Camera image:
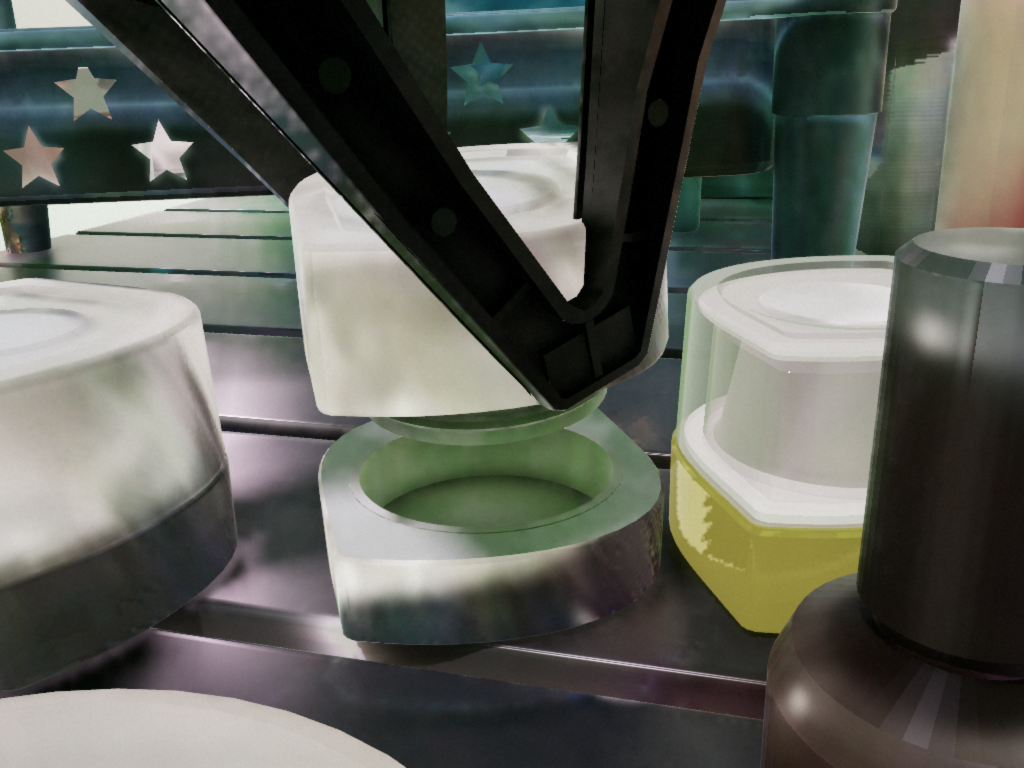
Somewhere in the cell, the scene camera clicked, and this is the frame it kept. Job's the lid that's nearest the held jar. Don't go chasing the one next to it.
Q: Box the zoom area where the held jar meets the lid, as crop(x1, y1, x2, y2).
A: crop(320, 180, 820, 680)
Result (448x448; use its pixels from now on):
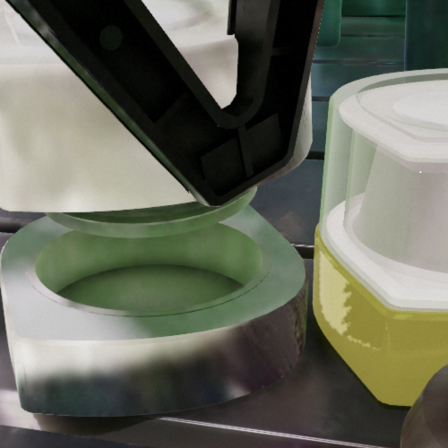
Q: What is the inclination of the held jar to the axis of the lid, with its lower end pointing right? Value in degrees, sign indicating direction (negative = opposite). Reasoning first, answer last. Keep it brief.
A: Lower end at (147, 185)
10 mm back along its center line: (143, 128)
If it were straight, that would be at (145, 126)
The difference has a component of 1.8 px left
At about 6.33 px/mm, that's 1.8 / 6.33 = 0.3 mm
Its tail end leans asin(0.3 / 10) = 2° that way, so its lower end points right
Answer: 2
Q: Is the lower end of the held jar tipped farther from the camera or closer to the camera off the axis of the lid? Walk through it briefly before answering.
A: Lower end at (147, 185)
10 mm back along its center line: (143, 128)
If it were straight, that would be at (145, 126)
The difference has a component of 1.6 px closer to the camera
At about 1.71 px/mm, that's 1.6 / 1.71 = 0.9 mm
Its tail end leans asin(0.9 / 10) = 5° that way, so its lower end points farther from the camera
Answer: farther
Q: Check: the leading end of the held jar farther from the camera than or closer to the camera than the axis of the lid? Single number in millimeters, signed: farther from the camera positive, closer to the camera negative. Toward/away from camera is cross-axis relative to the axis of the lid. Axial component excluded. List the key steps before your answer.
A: Lower end at (147, 185), lid at (148, 255)
Gap along the axis ≈ 12.6 mm
Pushed straight in, it lands at (150, 256)
Its miss has a component of 0.7 px closer to the camera
Scale that way ≈ 2.48 px/mm
Offset = 0.7 / 2.48 = 0.3 mm
Answer: -0.3
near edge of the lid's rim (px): (151, 309)
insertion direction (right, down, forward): [0.03, 0.94, 0.33]
